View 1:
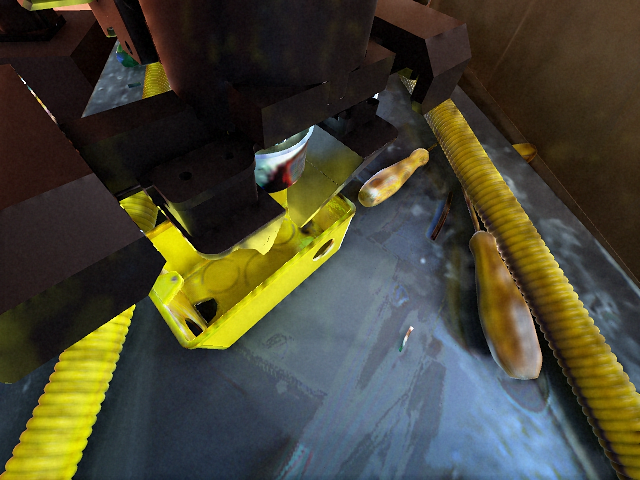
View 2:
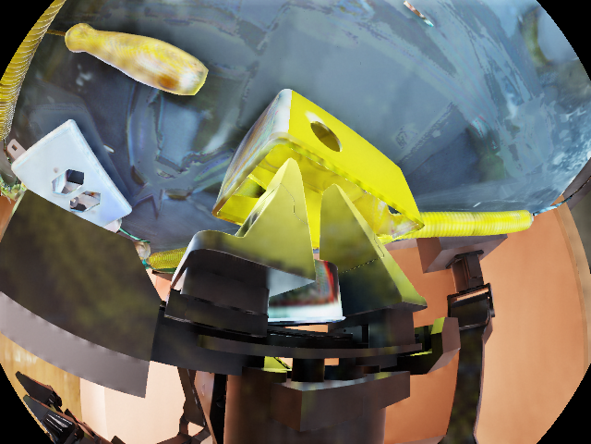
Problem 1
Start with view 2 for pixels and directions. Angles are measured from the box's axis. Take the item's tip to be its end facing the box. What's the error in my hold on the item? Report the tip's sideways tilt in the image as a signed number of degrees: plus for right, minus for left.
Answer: -3.2°

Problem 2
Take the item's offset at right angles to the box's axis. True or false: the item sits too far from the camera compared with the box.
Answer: False

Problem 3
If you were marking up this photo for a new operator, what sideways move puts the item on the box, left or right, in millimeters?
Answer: Right, 17.2 mm
